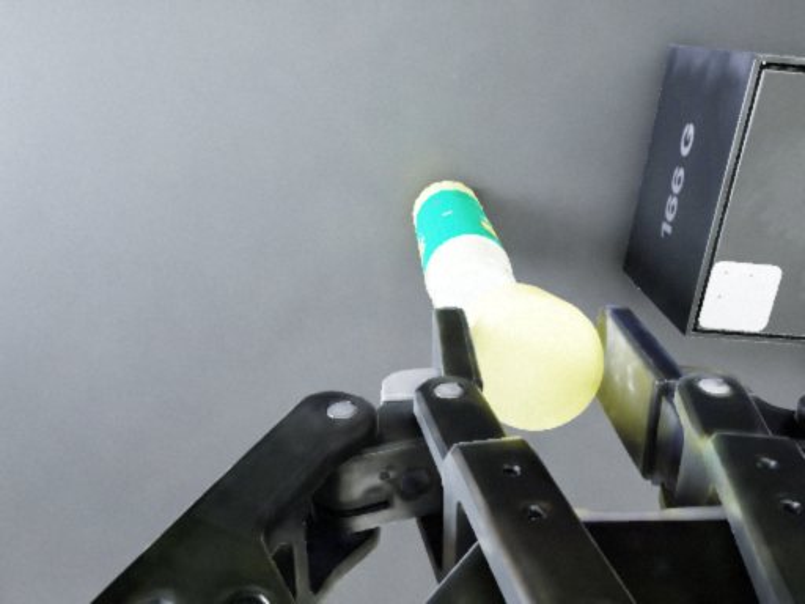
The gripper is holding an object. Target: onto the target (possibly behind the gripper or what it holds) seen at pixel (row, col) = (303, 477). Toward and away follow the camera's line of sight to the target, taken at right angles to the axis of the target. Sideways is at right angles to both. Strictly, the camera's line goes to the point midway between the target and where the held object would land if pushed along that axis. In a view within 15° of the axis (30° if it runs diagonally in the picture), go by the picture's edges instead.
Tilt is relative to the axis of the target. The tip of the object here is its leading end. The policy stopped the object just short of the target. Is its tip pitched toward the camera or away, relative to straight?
Its tip is pitched away from the camera.

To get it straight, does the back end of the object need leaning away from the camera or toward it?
Away from the camera

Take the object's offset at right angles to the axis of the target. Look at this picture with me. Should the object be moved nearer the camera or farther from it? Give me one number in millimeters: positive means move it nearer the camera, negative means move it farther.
-2 mm

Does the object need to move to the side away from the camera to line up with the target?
Yes

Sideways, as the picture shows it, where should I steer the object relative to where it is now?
Further left
